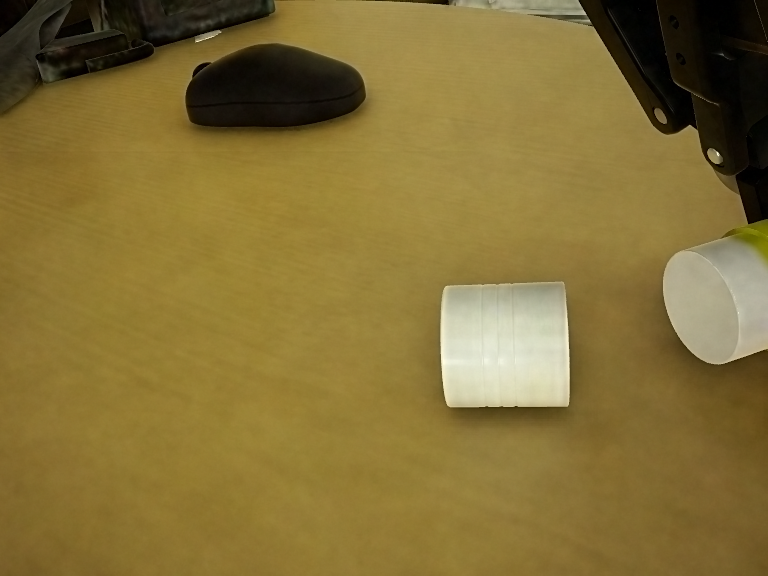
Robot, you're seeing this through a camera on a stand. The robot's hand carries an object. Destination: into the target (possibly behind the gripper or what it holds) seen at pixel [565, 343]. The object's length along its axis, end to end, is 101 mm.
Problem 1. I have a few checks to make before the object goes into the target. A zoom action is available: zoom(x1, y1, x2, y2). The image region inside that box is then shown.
zoom(468, 160, 768, 460)
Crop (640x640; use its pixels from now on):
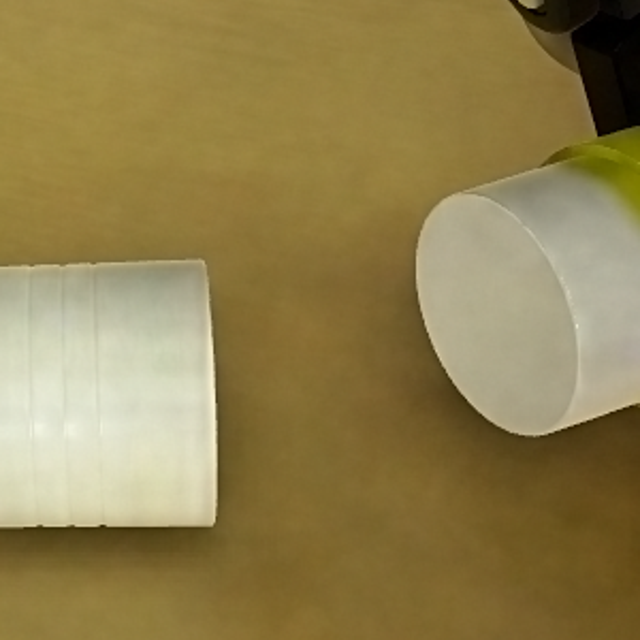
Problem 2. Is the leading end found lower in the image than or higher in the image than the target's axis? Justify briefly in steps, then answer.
Leading end at (491, 315), target at (208, 391)
Gap along the axis ≈ 29.0 mm
Pushed straight in, it lands at (208, 323)
Its miss has a component of 68.2 px toward the top of the picture
Scale that way ≈ 9.16 px/mm
Offset = 68.2 / 9.16 = 7.4 mm
Answer: Higher
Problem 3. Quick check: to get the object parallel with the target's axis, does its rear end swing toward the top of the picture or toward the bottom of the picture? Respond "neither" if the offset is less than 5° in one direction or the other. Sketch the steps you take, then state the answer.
Leading end at (491, 315)
10 mm back along its center line: (572, 289)
If it were straight, that would be at (592, 312)
The difference has a component of 24.8 px toward the top of the picture
At about 9.52 px/mm, that's 24.8 / 9.52 = 2.6 mm
Its rear end leans asin(2.6 / 10) = 15° that way, so its leading end points toward the bottom of the picture
Answer: Down
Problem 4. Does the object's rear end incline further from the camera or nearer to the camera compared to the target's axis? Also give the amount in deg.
Further, 22°
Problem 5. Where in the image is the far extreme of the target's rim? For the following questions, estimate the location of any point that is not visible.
(203, 389)
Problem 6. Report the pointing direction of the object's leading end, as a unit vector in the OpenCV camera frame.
[-0.94, 0.27, -0.21]
